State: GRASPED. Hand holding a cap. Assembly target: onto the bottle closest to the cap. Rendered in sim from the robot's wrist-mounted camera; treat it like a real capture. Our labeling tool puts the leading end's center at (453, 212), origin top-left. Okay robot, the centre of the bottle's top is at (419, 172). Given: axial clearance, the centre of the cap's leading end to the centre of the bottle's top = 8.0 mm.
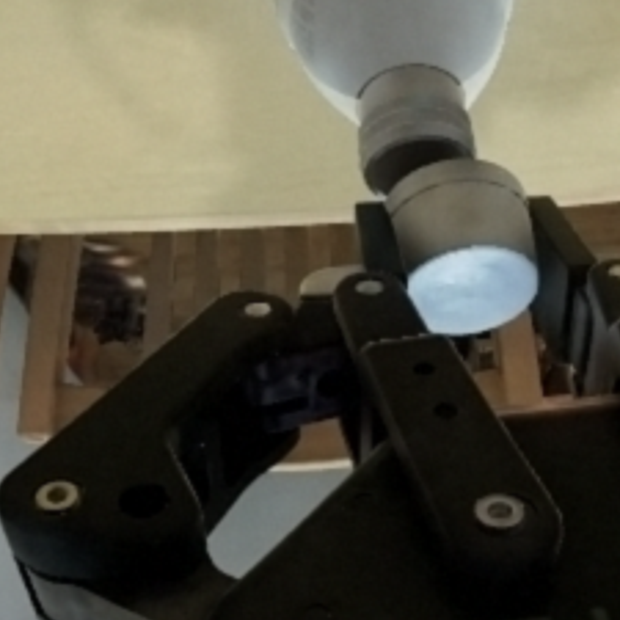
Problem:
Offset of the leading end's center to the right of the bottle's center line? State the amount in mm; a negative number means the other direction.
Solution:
6
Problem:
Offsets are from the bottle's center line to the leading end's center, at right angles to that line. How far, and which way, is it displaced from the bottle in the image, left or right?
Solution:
6 mm right
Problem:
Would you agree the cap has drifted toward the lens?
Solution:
No
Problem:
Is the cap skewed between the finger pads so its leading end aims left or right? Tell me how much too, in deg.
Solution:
0°
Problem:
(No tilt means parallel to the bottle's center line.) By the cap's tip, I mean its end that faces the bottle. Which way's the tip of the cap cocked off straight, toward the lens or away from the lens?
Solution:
Away
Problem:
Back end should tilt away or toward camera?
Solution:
away
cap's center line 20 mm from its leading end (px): (467, 282)
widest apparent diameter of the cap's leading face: 147 px
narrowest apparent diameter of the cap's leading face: 101 px
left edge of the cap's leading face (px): (381, 224)
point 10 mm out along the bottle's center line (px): (424, 208)
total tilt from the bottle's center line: 8°
